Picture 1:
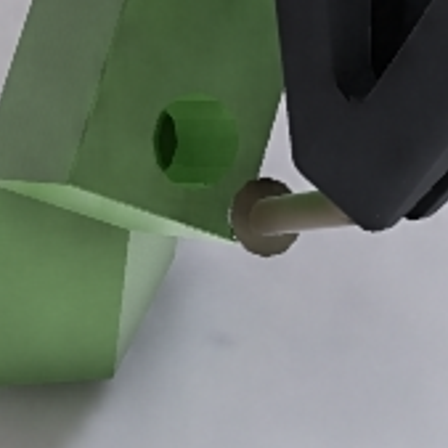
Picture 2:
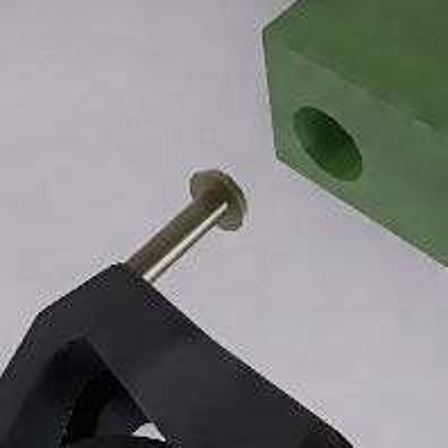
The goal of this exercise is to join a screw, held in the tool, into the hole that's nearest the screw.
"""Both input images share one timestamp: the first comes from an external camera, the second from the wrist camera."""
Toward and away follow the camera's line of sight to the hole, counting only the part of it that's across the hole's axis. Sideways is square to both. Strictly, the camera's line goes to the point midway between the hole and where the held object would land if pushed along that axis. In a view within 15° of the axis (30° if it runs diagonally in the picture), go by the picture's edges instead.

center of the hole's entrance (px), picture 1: (196, 141)
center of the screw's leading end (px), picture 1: (256, 218)
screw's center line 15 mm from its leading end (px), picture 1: (310, 210)
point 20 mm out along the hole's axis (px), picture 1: (271, 142)
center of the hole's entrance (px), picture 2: (327, 144)
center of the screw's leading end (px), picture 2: (228, 190)
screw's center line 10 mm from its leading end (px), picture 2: (184, 230)
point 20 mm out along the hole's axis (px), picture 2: (235, 229)
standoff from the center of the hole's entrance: 12.8 mm
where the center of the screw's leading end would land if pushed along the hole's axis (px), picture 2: (284, 139)
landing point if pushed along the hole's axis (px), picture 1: (209, 213)

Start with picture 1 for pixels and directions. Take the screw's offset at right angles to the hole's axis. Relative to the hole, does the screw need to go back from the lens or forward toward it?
Forward toward the lens, 2.7 mm.

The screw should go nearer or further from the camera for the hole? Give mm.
Nearer, 2.7 mm.

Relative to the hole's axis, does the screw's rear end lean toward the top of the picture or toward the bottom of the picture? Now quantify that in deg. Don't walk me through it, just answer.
up, 6 degrees

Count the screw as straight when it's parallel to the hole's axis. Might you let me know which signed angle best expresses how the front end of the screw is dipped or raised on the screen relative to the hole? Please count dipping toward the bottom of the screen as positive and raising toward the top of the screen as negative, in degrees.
+6°

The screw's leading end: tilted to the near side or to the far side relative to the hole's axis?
far side

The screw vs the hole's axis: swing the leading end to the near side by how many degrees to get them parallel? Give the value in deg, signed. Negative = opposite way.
5
